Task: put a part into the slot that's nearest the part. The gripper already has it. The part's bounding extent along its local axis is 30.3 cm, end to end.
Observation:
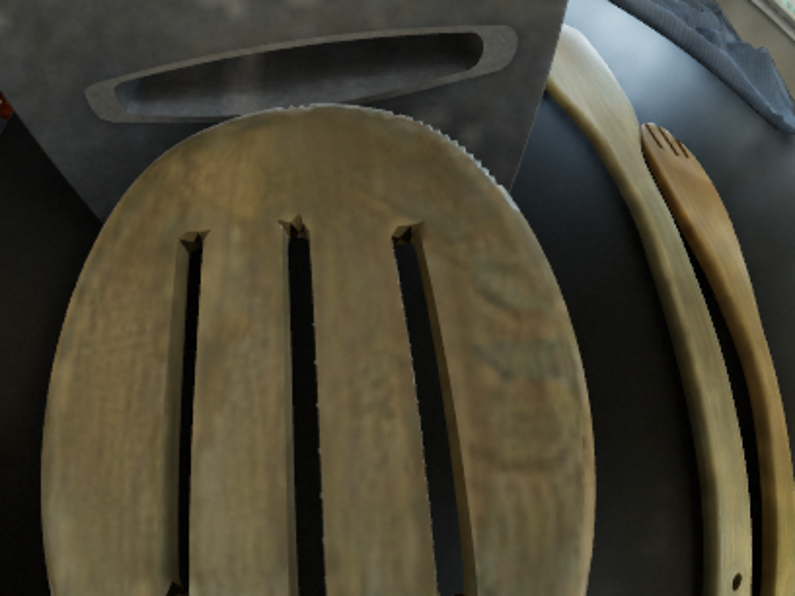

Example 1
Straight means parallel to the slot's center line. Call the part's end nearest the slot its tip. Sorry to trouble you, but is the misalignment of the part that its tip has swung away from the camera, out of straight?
Yes
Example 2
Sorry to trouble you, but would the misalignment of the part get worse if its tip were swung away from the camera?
Yes
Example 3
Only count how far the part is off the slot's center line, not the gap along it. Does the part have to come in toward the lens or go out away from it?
in
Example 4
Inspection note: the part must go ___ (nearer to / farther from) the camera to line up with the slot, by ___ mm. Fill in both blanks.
Nearer to, 6 mm
